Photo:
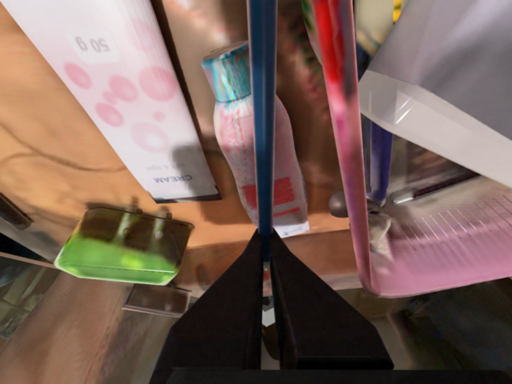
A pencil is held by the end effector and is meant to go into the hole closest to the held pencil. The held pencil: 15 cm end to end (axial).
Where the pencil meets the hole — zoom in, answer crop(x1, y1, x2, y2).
crop(210, 240, 310, 340)
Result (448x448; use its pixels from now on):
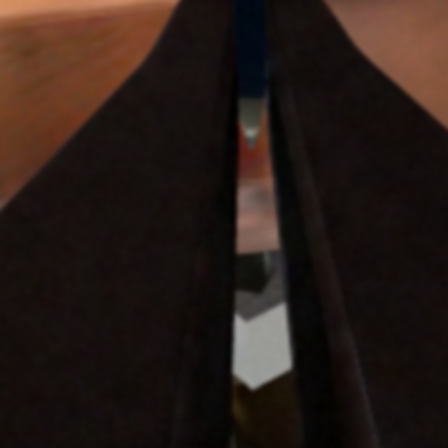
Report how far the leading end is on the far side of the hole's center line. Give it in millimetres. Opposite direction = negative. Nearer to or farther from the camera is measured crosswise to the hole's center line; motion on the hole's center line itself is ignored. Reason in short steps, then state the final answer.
Leading end at x=251, y=146, hole at x=250, y=268
Gap along the axis ≈ 54.3 mm
Pushed straight in, it lands at x=259, y=276
Its miss has a component of 9.2 px nearer to the camera
Scale that way ≈ 5.56 px/mm
Offset = 9.2 / 5.56 = 1.7 mm
Answer: -1.7
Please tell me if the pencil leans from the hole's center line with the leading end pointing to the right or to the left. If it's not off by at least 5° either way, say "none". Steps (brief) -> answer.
Leading end at x=251, y=146
30 mm back along its center line: x=249, y=27
If it were straight, that would be at x=244, y=38
The difference has a component of 5.6 px to the right
At about 7.61 px/mm, that's 5.6 / 7.61 = 0.7 mm
Its back end leans asin(0.7 / 30) = 1° that way, so its leading end points to the left
Answer: none
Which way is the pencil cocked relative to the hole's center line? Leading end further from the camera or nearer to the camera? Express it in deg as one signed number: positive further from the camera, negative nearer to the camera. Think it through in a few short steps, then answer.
If it were straight, the pencil would be seen about 26° from end-on
It's seen about 29° from end-on
Its back end leans 29 - 26 = 3° further from the camera, so its leading end points nearer to the camera
Answer: -3
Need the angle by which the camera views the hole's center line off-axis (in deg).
19
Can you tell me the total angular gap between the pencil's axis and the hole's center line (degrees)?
3
